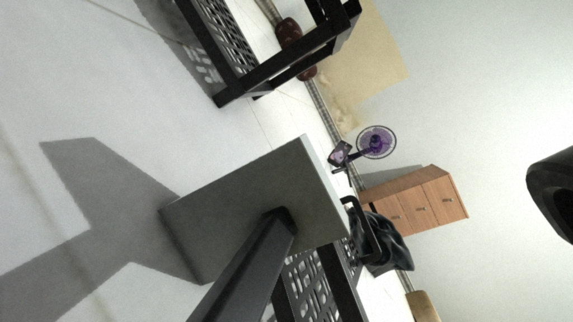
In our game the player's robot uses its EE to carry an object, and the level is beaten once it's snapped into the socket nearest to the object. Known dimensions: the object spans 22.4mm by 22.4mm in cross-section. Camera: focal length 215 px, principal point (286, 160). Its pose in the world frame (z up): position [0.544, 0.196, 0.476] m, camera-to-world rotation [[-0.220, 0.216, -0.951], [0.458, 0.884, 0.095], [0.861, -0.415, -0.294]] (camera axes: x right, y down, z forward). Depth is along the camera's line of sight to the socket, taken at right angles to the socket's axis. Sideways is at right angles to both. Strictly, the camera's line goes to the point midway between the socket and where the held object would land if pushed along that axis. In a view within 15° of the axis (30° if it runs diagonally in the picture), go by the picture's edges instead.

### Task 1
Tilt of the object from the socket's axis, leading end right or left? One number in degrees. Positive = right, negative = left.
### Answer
+1.5
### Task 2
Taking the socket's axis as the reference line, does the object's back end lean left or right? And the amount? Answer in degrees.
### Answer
left, 1.5 degrees
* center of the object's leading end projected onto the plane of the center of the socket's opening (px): (277, 226)
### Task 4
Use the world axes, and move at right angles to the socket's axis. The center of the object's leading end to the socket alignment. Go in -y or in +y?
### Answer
-y
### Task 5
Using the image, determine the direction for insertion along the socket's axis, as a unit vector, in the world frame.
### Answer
[-1.00, 0.00, 0.00]
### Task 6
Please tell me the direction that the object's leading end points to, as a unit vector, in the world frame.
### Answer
[-1.00, -0.02, 0.07]
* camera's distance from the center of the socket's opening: 16.4 cm
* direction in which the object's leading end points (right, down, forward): [0.27, -0.26, 0.93]
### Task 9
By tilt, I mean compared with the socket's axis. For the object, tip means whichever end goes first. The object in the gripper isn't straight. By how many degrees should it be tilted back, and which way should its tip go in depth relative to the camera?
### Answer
3.7°, tip away from the camera
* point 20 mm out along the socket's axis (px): (270, 239)
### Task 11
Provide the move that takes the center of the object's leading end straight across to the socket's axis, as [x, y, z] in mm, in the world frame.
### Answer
[0.0, -1.3, 1.5]
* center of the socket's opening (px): (278, 224)
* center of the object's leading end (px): (275, 231)
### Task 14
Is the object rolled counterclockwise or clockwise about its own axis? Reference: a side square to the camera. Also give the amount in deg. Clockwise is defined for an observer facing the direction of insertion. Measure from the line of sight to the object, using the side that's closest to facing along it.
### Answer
clockwise, 24.2 degrees
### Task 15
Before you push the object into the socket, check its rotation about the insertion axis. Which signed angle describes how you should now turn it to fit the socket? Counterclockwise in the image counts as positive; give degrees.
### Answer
-10.7°
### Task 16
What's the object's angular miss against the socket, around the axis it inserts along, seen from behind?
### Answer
10.7 degrees counterclockwise
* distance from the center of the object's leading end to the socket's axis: 2.0 mm
